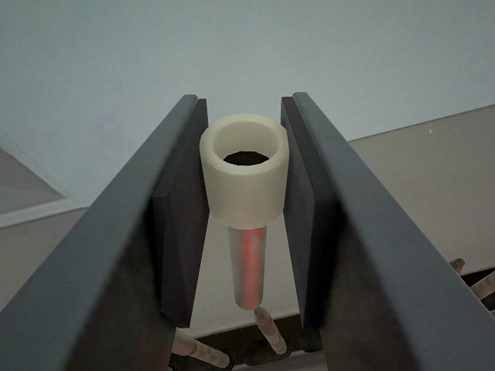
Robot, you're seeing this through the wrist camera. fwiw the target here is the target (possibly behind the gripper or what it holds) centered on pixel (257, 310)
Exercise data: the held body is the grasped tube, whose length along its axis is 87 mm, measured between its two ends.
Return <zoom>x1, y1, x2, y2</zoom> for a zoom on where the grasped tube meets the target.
<zoom>210, 250, 310, 350</zoom>
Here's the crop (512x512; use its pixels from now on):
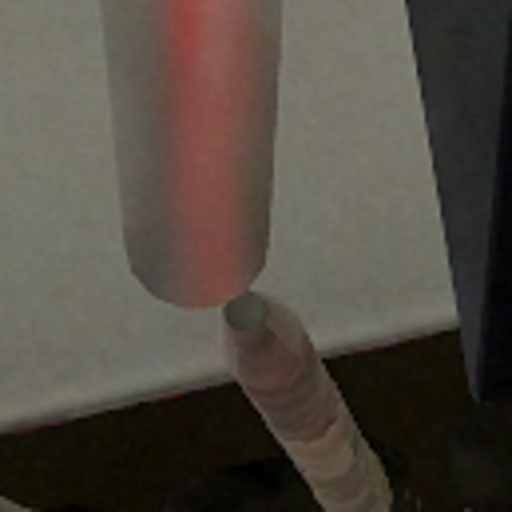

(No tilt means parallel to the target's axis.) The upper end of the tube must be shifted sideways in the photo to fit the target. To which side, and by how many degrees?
Left, 8°

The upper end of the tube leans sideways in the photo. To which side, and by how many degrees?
Right, 8°

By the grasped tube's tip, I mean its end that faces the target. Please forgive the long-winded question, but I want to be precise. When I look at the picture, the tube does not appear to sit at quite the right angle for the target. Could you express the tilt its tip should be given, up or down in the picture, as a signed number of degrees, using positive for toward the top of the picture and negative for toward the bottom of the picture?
+9°

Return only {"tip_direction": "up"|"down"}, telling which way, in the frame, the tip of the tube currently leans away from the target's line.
{"tip_direction": "down"}

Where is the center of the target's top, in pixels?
(242, 310)

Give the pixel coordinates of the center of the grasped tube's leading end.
(196, 237)

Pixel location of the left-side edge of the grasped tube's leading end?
(123, 236)

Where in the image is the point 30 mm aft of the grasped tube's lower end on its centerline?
(193, 61)

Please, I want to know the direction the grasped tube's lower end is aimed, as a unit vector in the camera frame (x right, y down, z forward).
[0.01, 0.67, 0.74]

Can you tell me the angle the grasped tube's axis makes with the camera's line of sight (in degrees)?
23 deg

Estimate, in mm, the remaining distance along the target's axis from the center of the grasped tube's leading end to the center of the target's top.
Hard to tell when looking along the axis: roughly 25 to 43 mm. A look from the side would help.

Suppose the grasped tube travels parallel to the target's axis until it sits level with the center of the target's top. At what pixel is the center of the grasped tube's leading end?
(242, 311)

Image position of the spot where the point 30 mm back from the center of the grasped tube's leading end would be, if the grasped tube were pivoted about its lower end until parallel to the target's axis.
(127, 126)
